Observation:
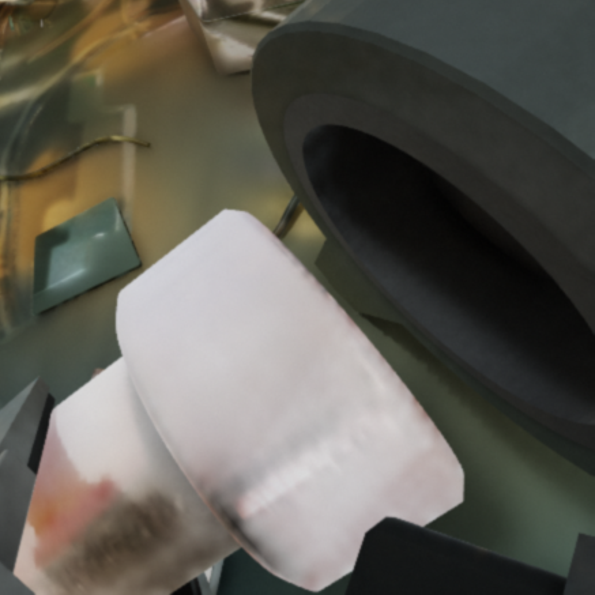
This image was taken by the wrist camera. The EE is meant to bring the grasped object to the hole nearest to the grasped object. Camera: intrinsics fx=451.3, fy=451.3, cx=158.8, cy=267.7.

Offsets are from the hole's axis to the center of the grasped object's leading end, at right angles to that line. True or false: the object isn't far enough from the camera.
False
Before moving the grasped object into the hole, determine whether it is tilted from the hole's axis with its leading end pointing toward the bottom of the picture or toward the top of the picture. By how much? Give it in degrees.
Down, 1°
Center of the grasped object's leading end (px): [337, 331]
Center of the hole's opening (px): [421, 268]
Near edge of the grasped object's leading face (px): [353, 318]
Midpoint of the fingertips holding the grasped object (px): [99, 477]
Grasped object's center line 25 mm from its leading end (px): [245, 396]
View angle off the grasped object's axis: 85°
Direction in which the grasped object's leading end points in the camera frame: [0.78, -0.61, -0.13]
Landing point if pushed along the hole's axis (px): [417, 271]
